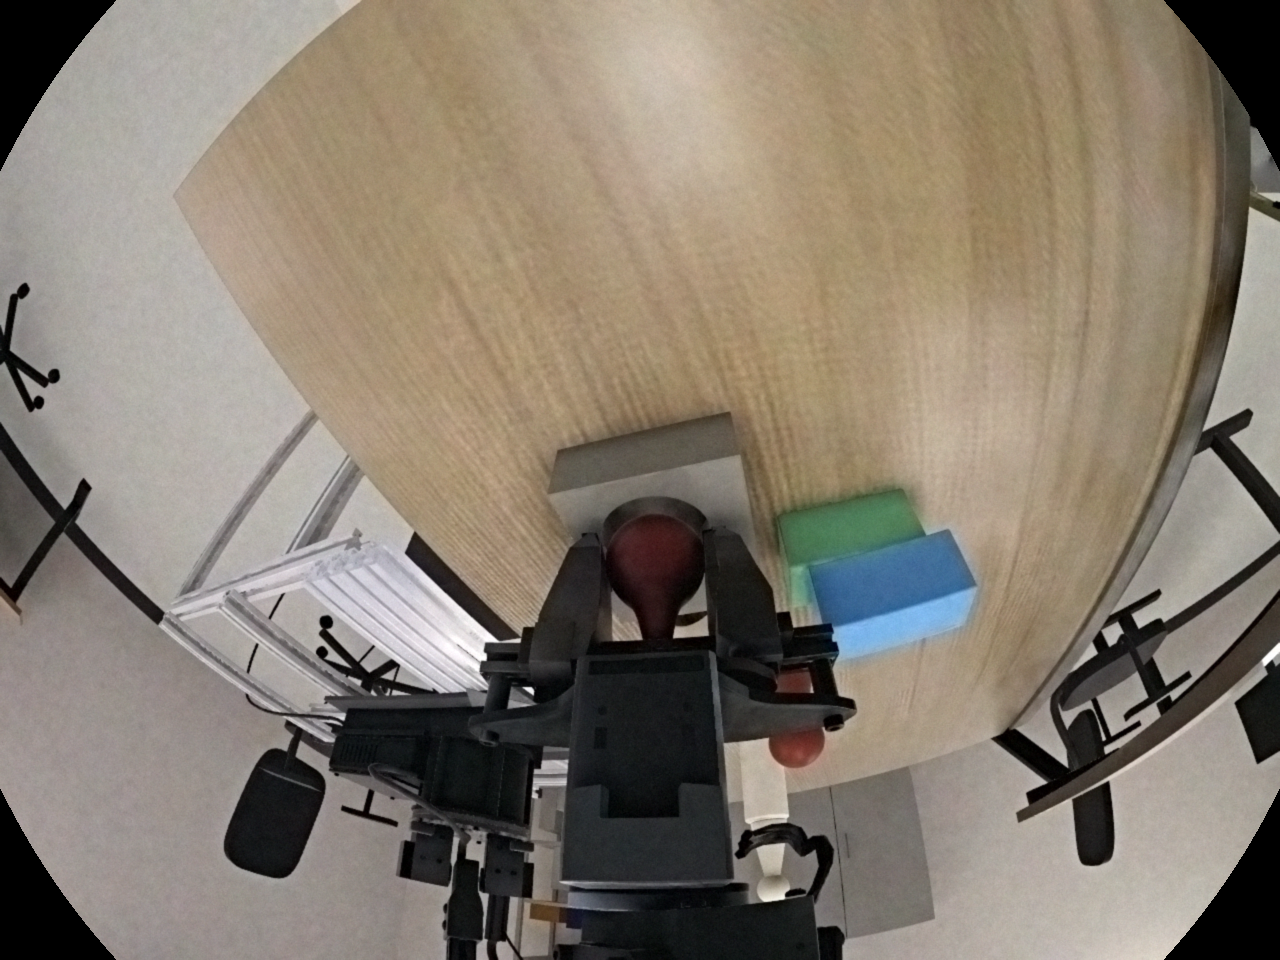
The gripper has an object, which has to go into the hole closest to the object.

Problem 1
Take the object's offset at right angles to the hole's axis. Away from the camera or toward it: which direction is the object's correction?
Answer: Away from the camera.
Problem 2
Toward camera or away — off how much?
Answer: 1.8 mm toward the camera.
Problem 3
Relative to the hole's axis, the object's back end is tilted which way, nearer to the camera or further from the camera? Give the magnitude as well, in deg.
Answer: Nearer, 3.2 degrees
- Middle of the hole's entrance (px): (656, 536)
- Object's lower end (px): (655, 543)
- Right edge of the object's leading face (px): (697, 542)
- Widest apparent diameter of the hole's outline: 109 px
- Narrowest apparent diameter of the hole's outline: 74 px
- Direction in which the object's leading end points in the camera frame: [0.00, -0.61, 0.79]
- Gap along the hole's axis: 4.9 mm
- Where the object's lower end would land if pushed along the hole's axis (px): (655, 532)
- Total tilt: 3.4 degrees
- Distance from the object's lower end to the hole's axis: 1.8 mm
